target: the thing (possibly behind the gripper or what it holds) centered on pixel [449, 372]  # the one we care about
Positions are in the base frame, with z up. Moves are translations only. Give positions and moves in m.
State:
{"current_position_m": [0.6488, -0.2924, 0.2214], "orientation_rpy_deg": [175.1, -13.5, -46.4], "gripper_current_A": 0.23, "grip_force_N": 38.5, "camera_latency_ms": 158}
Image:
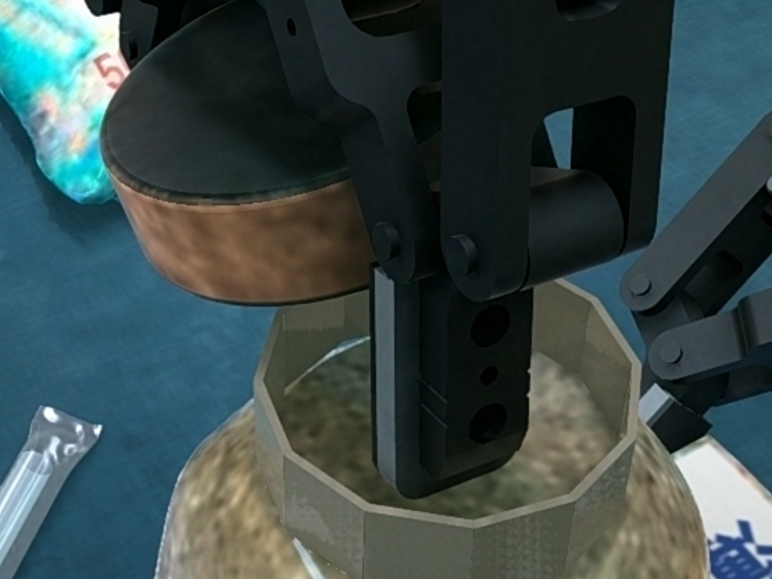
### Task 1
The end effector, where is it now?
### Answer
[0.6488, -0.2924, 0.2214]
